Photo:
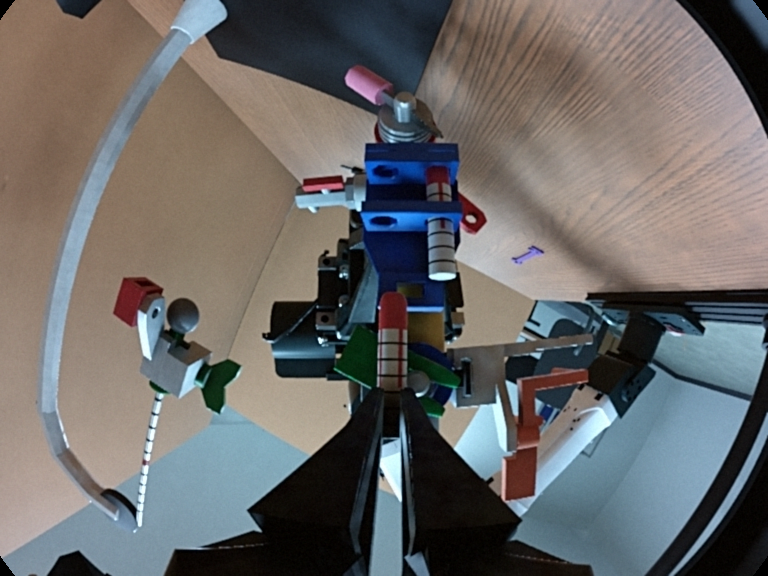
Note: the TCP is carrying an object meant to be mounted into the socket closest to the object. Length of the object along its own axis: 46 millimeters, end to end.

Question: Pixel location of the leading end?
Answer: (393, 294)
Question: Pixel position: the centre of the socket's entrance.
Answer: (384, 221)
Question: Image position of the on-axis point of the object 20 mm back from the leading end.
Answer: (392, 355)
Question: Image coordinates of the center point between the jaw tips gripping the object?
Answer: (392, 400)
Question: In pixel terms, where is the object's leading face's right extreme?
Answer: (405, 294)
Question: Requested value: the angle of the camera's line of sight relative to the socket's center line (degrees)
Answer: 68°
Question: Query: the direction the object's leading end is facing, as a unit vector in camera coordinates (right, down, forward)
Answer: [0.02, -0.97, 0.26]
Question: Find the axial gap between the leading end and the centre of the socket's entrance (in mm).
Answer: 27.2 mm
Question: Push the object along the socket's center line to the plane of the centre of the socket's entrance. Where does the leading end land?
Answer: (394, 217)
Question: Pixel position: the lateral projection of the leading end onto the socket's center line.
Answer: (382, 296)
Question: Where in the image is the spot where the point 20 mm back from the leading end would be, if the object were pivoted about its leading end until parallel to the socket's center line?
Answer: (392, 355)
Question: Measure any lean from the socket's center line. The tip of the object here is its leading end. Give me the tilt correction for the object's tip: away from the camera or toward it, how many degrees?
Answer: Toward the camera, 4°
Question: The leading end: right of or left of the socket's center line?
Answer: right
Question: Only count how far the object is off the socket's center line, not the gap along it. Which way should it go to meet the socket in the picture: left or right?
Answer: Left
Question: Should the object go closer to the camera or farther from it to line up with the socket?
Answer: Farther
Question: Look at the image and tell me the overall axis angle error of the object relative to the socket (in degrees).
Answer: 4°
